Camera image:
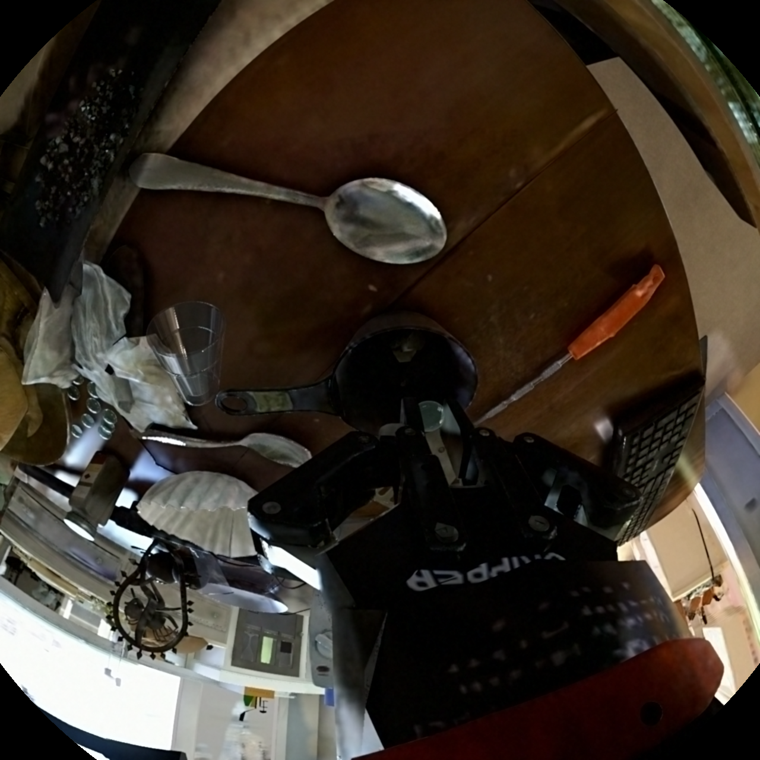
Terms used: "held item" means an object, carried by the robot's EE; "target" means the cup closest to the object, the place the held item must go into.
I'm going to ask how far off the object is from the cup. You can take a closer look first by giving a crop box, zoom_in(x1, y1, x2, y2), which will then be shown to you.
zoom_in(260, 230, 540, 510)
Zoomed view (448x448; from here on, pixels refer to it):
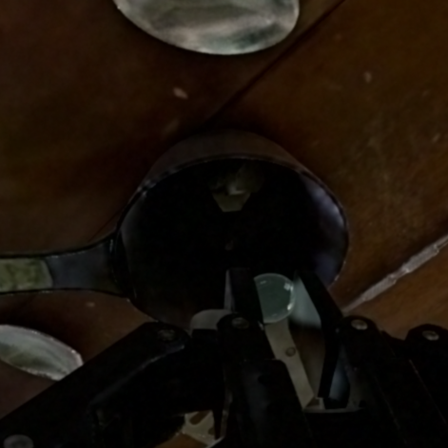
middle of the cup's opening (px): (232, 258)
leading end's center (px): (267, 291)
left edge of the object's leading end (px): (241, 295)
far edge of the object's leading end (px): (270, 311)
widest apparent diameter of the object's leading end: 54 px
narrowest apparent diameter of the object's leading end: 41 px
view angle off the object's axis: 40.3 degrees
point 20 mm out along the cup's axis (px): (236, 295)
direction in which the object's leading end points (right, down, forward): [0.00, -0.56, 0.83]
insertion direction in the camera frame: [-0.01, -0.60, 0.80]
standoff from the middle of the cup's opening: 2.16 cm
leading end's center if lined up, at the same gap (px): (237, 299)
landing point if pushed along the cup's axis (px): (260, 251)
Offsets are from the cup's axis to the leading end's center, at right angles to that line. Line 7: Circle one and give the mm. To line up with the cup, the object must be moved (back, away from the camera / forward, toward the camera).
Back, away from the camera, 1.2 mm
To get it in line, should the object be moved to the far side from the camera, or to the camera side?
To the far side from the camera, 1.2 mm.
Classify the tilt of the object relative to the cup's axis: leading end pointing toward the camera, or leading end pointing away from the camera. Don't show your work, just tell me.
away
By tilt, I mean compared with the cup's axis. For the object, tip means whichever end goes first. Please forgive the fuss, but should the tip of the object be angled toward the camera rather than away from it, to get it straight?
Yes
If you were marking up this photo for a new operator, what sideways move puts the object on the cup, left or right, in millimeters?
Left, 10.5 mm
